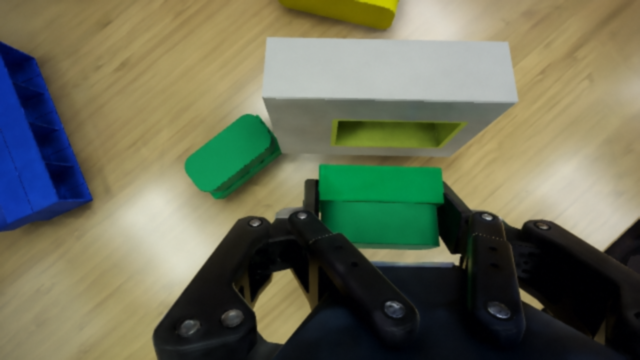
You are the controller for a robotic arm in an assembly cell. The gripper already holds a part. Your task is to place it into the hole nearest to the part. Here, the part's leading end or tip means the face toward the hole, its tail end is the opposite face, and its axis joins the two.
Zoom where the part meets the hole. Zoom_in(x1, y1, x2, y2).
zoom_in(200, 40, 520, 360)
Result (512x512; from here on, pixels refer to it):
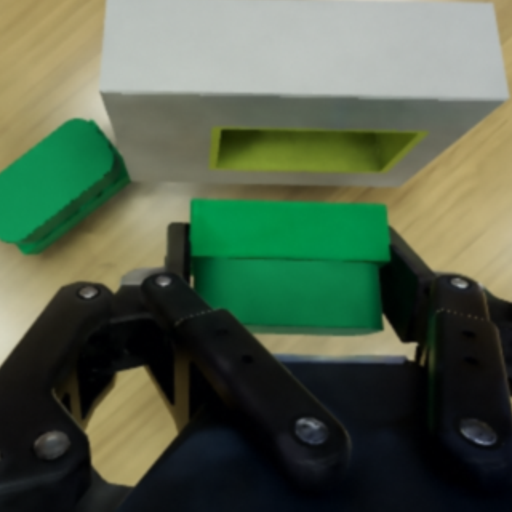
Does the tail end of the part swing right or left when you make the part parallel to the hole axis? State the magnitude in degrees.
0°
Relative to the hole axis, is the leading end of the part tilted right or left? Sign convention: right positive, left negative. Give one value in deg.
0
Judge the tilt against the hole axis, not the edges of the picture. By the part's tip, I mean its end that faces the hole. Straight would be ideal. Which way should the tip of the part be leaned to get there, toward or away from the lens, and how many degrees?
Toward the lens, 2°
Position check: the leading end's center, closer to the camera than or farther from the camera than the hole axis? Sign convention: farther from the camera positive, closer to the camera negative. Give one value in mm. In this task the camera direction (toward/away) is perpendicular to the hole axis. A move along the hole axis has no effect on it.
-7.5
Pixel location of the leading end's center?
(280, 216)
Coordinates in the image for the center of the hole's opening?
(307, 152)
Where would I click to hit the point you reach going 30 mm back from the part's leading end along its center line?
(282, 302)
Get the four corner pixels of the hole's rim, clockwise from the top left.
(221, 129), (419, 133), (379, 171), (216, 168)
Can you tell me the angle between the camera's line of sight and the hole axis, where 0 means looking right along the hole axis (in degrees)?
66°
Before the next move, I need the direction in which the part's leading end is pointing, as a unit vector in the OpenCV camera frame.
[0.03, -0.95, 0.31]
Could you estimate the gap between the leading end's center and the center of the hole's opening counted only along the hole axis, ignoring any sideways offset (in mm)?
26.9 mm
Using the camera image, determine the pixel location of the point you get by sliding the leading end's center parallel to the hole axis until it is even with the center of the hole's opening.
(278, 146)
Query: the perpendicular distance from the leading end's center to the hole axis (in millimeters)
13.1 mm
